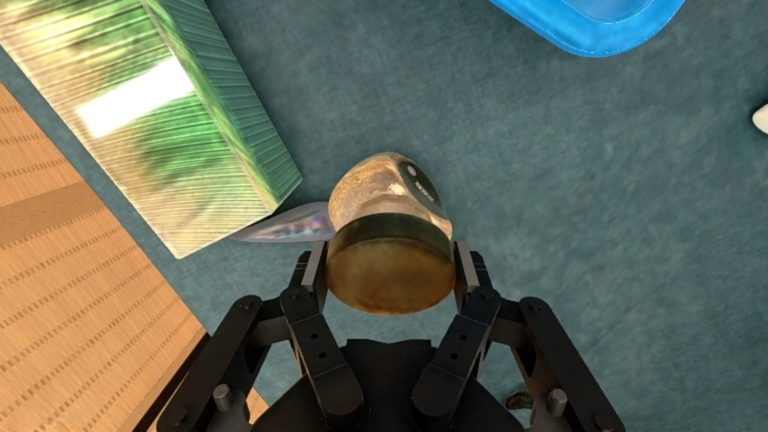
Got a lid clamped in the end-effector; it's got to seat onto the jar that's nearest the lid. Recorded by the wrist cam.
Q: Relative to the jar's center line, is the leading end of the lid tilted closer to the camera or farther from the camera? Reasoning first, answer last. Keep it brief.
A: If it were straight, the lid would be seen about 25° from end-on
It's seen about 51° from end-on
Its tail end leans 51 - 25 = 26° farther from the camera, so its leading end points closer to the camera
So: Closer

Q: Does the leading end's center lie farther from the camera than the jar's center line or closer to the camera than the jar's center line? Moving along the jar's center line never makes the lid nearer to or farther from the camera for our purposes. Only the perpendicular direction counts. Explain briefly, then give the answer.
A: Leading end at (390, 255), jar at (392, 244)
Gap along the axis ≈ 36.4 mm
Pushed straight on, it lands at (390, 229)
Its miss has a component of 14.2 px closer to the camera
Scale that way ≈ 1.47 px/mm
Offset = 14.2 / 1.47 = 9.7 mm
So: Closer
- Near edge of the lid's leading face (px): (388, 210)
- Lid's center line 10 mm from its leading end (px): (390, 270)
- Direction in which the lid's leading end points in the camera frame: [0.02, -0.71, 0.71]
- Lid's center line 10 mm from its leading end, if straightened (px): (390, 263)
